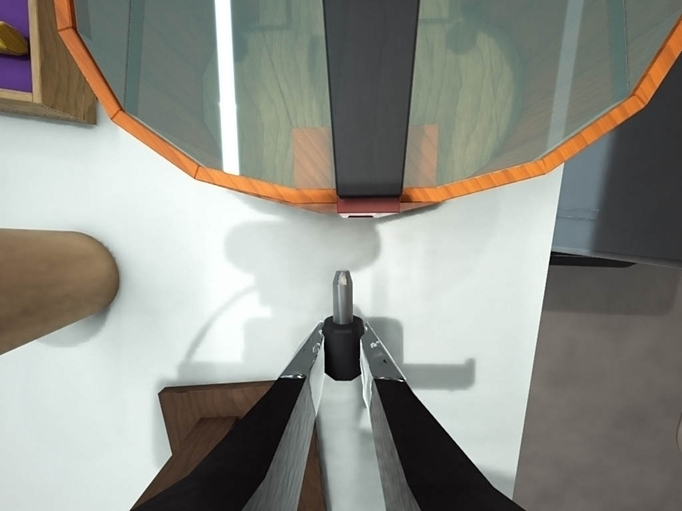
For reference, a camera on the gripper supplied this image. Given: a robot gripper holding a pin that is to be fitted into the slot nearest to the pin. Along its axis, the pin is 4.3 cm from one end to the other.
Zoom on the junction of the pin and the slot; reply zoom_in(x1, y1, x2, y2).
zoom_in(240, 180, 420, 360)
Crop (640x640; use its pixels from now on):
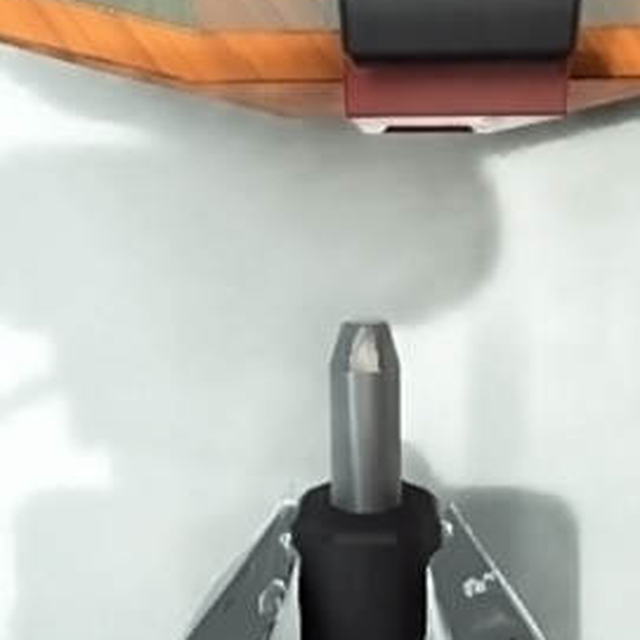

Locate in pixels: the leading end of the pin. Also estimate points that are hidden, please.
(364, 319)

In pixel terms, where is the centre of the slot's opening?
(433, 128)

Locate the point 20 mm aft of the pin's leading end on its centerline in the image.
(366, 490)

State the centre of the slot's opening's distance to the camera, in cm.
8.5 cm

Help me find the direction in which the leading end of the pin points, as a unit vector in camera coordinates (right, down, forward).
[-0.01, -0.99, -0.12]

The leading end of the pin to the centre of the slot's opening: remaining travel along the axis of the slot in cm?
2.11 cm

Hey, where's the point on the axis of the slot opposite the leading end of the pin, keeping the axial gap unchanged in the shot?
(433, 323)

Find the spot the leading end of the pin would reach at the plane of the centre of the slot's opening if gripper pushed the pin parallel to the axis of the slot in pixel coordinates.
(361, 129)

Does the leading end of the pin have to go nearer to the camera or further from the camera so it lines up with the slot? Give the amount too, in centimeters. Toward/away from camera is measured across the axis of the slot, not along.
Hard to tell from this view: somewhere between 1.20 cm nearer and 0.80 cm further. A closer look or another angle would help.
